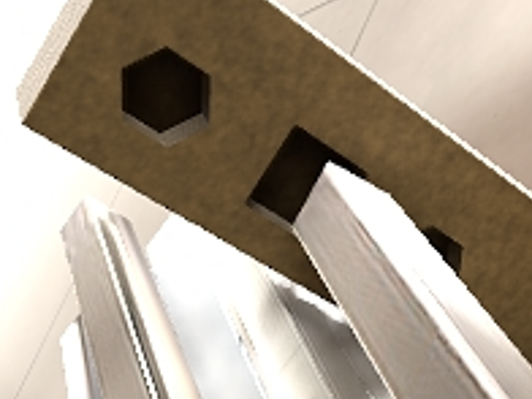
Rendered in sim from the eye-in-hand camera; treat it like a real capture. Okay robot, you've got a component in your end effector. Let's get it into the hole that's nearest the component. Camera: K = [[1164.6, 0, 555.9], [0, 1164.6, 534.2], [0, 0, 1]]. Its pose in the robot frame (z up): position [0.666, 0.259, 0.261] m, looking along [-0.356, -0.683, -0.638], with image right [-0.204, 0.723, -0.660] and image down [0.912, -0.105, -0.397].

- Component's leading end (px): (341, 212)
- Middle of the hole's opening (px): (307, 188)
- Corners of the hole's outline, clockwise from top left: (295, 123), (369, 174), (319, 249), (243, 203)
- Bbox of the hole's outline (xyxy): [243, 123, 369, 249]
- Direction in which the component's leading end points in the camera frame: [-0.37, -0.54, 0.76]
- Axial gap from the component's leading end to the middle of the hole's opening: 6.9 mm
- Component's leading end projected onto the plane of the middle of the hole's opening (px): (336, 204)
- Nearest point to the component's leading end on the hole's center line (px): (312, 195)

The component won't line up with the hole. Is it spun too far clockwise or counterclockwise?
It's spun 5° too far counterclockwise.

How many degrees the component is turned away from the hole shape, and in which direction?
5° counterclockwise

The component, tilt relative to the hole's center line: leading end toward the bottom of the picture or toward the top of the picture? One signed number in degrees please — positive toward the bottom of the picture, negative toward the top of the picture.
0

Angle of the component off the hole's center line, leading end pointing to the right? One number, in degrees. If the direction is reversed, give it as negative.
1

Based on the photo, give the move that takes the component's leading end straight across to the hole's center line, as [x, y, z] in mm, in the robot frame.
[0.9, -0.8, 10.3]

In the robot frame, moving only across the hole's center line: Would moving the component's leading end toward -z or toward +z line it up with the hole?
+z

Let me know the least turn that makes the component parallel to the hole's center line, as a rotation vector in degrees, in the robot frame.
[-1, 1, 1]

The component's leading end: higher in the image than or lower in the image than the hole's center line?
Lower

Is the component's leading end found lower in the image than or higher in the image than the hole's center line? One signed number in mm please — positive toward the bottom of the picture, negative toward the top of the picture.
6.3
